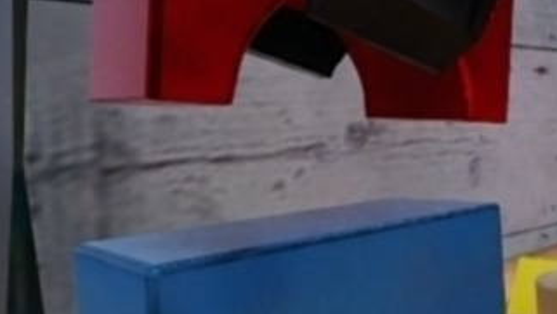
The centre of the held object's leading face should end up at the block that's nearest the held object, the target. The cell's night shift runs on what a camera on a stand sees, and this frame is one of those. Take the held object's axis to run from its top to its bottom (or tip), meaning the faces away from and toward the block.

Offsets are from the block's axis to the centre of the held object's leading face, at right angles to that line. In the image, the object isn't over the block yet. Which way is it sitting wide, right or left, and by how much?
Right, 2 mm
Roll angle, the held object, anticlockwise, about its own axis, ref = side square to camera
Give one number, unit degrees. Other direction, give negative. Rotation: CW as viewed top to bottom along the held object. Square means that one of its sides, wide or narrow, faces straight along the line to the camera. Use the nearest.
31.7
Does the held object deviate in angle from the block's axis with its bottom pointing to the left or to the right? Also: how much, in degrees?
left, 6.0°
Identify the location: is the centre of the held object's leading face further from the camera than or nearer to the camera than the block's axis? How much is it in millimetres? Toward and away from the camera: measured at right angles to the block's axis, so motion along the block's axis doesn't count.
further, 2 mm
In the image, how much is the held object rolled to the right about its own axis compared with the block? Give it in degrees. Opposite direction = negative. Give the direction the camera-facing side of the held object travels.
-3.4
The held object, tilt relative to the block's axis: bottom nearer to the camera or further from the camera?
further
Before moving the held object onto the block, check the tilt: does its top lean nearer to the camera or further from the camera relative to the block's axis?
nearer
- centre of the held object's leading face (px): [317, 114]
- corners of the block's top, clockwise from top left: [69, 244], [391, 196], [504, 201], [145, 268]
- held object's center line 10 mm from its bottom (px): [320, 52]
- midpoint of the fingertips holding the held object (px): [326, 56]
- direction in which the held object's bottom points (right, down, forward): [-0.05, 1.00, 0.02]
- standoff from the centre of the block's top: 17 mm
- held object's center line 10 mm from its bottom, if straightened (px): [313, 52]
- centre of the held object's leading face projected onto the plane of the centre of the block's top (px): [324, 218]
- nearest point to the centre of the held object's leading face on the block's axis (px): [305, 114]
